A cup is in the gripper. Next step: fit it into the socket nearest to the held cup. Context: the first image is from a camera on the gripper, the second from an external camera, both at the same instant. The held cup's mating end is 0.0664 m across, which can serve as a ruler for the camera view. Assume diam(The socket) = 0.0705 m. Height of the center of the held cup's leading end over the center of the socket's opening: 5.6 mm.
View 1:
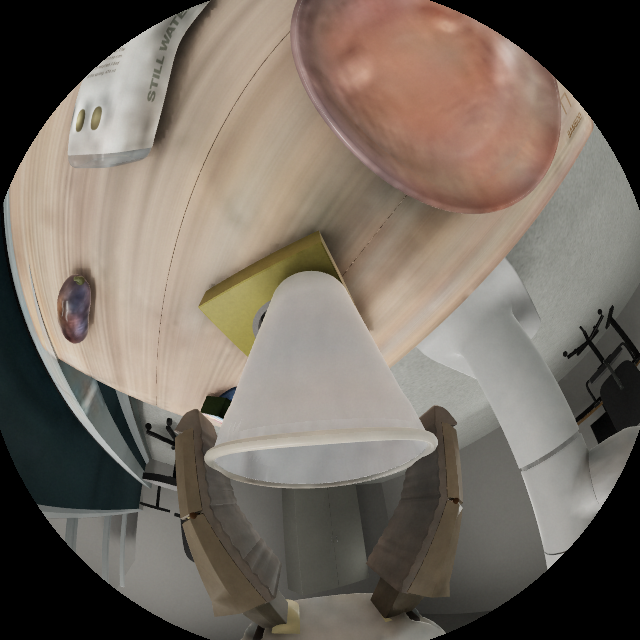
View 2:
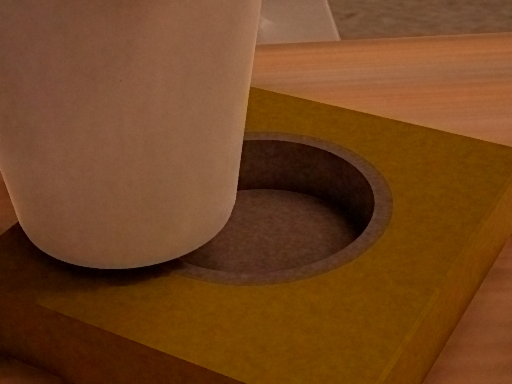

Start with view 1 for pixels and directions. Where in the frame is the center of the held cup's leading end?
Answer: (310, 303)

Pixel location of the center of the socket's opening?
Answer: (296, 330)

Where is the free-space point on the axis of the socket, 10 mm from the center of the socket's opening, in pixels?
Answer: (296, 338)

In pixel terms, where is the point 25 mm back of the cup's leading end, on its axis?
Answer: (312, 324)

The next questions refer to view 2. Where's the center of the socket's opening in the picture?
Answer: (255, 199)

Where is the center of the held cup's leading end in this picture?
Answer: (128, 204)

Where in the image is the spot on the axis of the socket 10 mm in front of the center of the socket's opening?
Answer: (254, 171)

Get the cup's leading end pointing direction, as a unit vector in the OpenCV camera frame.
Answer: [0.02, 0.83, 0.55]

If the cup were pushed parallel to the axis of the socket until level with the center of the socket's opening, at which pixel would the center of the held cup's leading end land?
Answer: (130, 220)

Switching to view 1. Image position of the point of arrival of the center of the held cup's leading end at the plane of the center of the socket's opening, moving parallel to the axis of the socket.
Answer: (310, 299)

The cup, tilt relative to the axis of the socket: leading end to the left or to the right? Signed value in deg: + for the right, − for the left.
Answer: +1

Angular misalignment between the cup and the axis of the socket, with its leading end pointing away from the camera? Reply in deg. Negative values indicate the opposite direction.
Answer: 0

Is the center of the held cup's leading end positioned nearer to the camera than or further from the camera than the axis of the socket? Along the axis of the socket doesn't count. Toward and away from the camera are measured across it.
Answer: nearer
